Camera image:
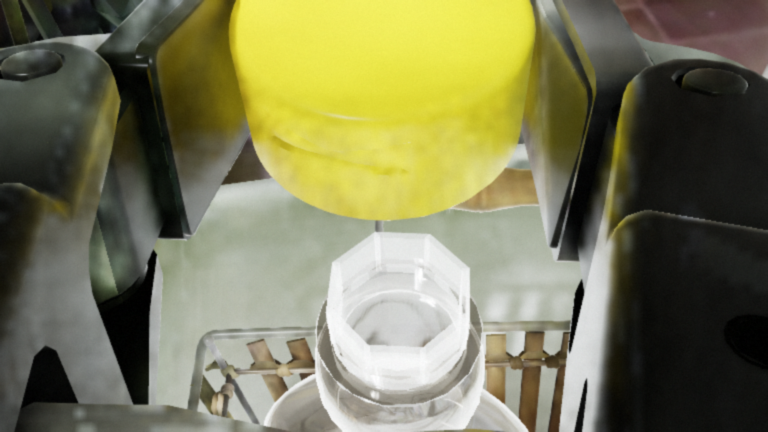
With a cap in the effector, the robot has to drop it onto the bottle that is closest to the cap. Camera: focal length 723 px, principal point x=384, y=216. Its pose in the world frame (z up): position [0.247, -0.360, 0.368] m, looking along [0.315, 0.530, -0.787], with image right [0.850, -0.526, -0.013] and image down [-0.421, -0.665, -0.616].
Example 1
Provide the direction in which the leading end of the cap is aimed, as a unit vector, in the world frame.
[0.02, 0.01, -1.00]
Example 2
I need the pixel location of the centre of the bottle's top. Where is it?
x=398, y=288
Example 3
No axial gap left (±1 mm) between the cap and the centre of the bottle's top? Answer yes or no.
no
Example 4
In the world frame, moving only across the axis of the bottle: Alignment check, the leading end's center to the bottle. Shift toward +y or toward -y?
+y
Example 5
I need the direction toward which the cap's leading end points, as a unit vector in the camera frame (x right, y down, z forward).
[0.03, 0.60, 0.80]
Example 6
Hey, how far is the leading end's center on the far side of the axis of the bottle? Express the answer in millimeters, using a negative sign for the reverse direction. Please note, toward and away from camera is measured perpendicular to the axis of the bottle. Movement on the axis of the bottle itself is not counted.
-7.4
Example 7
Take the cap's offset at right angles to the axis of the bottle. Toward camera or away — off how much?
7.4 mm toward the camera.
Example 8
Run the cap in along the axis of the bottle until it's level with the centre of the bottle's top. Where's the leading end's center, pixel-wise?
x=388, y=322
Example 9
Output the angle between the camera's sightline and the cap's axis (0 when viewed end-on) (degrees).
45
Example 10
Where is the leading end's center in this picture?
x=385, y=114
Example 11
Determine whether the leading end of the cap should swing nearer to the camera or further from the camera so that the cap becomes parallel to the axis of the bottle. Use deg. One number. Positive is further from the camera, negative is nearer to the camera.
-1
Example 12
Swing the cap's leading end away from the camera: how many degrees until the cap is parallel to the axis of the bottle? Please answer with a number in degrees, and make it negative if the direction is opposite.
-1
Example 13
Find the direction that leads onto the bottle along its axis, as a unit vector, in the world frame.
[0.00, 0.00, -1.00]
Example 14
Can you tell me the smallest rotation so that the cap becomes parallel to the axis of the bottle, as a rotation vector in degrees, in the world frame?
[0, 1, 0]
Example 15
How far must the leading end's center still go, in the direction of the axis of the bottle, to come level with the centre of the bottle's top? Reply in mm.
53.3 mm
